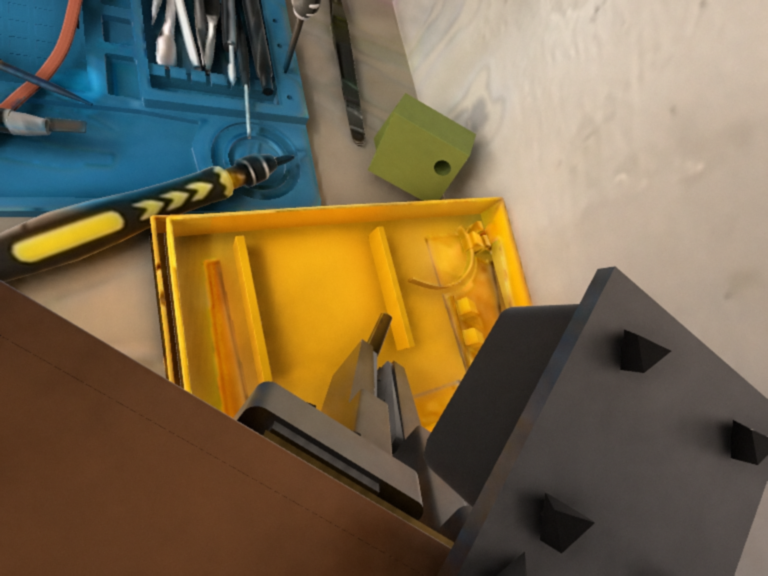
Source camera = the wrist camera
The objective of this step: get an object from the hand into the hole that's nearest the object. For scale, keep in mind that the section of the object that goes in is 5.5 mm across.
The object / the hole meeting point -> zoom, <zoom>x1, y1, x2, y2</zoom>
<zoom>260, 110, 550, 400</zoom>
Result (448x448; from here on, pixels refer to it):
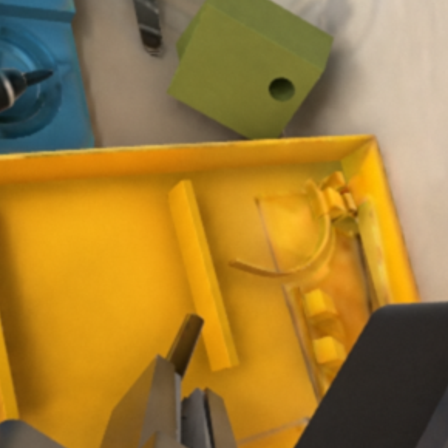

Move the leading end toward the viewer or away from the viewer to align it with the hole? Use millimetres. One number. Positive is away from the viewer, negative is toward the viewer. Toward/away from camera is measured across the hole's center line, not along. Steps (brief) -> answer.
Leading end at (195, 317), hole at (281, 89)
Gap along the axis ≈ 90.5 mm
Pushed straight in, it lands at (275, 103)
Its miss has a component of 15.4 px away from the viewer
Scale that way ≈ 2.73 px/mm
Offset = 15.4 / 2.73 = 5.6 mm
Final answer: -5.6

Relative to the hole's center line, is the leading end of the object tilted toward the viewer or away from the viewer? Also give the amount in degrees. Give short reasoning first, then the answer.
If it were straight, the object would be seen about 55° from end-on
It's seen about 69° from end-on
Its tail end leans 69 - 55 = 14° away from the viewer, so its leading end points toward the viewer
Final answer: 14° toward

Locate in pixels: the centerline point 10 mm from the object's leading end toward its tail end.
(179, 355)

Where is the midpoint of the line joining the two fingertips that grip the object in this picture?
(167, 406)

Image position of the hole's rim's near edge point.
(285, 78)

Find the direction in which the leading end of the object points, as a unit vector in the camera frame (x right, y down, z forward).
[0.37, -0.83, 0.42]

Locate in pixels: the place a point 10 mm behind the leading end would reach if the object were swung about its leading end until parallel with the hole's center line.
(183, 351)

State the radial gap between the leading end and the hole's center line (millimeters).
5.7
